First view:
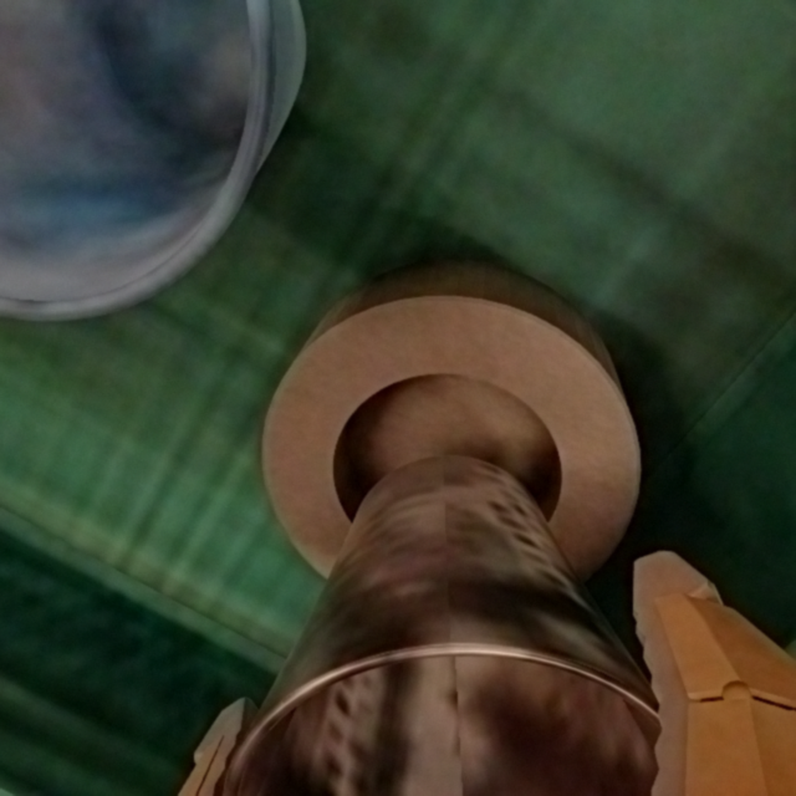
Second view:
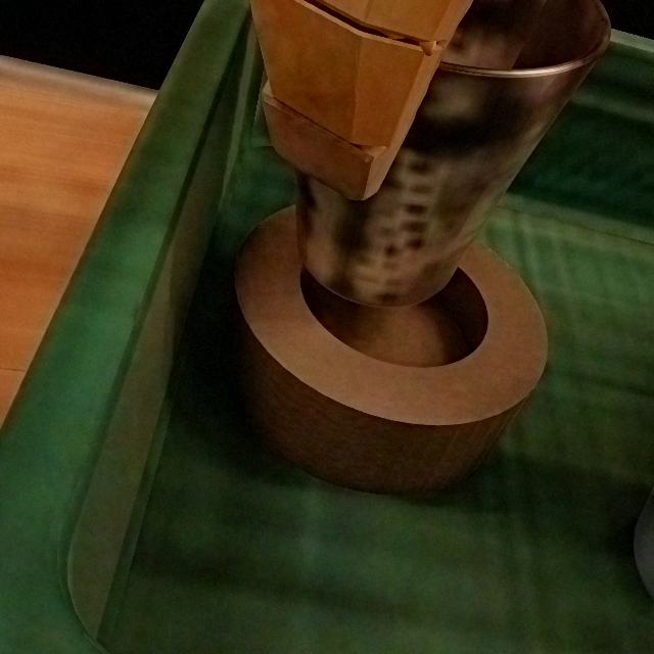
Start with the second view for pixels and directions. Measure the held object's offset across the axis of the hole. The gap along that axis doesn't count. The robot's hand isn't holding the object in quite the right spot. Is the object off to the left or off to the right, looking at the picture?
It's off to the left.

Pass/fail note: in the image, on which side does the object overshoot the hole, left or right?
Left

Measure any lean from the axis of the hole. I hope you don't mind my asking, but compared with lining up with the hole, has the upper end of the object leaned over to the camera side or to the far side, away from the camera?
Camera side

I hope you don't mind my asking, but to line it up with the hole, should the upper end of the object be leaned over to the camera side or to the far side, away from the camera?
Far side

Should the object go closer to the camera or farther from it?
Closer

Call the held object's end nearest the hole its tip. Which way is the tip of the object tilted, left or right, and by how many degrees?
Right, 3.4 degrees

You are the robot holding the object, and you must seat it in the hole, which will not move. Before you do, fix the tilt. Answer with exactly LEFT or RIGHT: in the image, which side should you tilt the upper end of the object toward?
RIGHT
